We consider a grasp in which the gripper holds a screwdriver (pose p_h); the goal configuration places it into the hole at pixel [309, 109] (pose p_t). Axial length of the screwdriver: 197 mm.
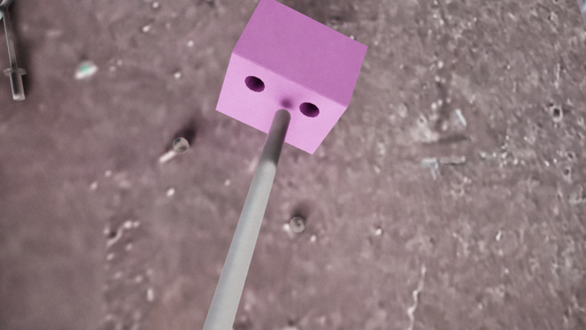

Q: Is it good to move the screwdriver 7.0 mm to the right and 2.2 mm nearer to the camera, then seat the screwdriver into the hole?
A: Not yet. Tilt the screwdriver's rear end 4° to the left and 11° further from the camera, pivoting on its leading end. Then make that move, and push it straight in.
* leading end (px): (283, 113)
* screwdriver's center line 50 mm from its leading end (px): (241, 250)
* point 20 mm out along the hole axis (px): (289, 161)
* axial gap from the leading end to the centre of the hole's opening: 3.3 mm
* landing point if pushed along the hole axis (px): (286, 105)
